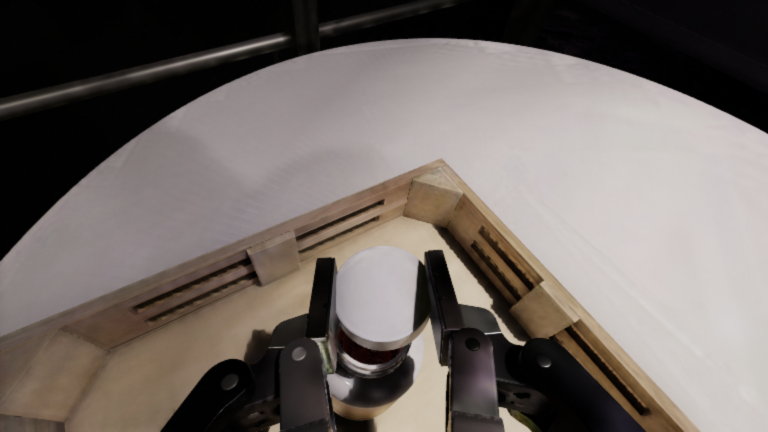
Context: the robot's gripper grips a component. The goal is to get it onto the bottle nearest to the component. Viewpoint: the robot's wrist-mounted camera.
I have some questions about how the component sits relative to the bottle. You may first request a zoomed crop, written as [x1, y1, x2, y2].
[290, 210, 460, 380]
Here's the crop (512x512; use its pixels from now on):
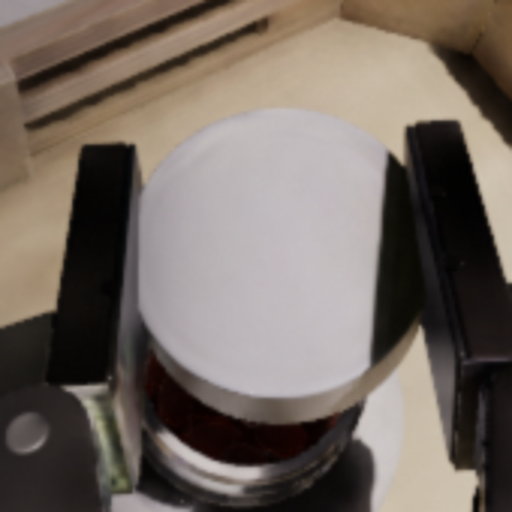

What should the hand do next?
Tilt the component's top 8° right and 2° to the far side, pivoting on its lower end. Move the component 1.4 mm left and 7.5 mm to the near side. Then slide it straight on.
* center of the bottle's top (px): [249, 350]
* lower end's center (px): [281, 272]
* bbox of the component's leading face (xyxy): [137, 144, 426, 424]
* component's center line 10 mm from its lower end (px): [279, 243]
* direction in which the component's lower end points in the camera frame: [0.03, 0.58, 0.81]
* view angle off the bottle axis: 18°
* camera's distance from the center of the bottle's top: 15.2 cm
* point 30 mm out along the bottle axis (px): [270, 271]
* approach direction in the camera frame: [-0.11, 0.58, 0.81]
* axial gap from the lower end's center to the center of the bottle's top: 12.4 mm
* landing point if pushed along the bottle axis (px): [272, 304]
